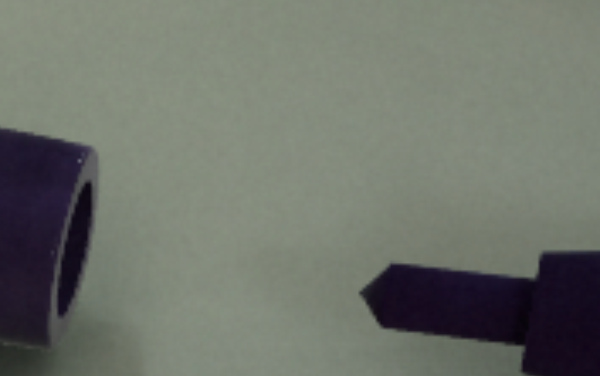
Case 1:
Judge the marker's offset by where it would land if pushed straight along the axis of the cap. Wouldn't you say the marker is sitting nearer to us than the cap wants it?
Yes
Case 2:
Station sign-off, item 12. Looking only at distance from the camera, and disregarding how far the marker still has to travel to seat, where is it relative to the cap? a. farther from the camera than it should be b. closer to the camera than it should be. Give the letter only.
b
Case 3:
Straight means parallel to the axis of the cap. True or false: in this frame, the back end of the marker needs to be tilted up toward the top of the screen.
False
